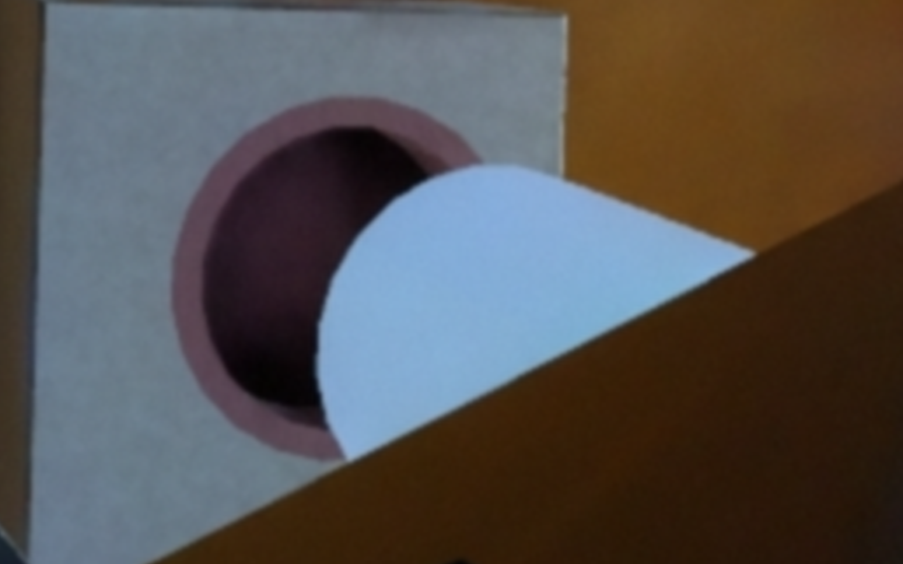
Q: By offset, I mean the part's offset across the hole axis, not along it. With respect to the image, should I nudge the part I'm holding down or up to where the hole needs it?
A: down
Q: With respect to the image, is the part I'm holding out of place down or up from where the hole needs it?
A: up
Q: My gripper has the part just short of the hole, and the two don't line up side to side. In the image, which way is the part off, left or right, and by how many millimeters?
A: Left, 4.2 mm
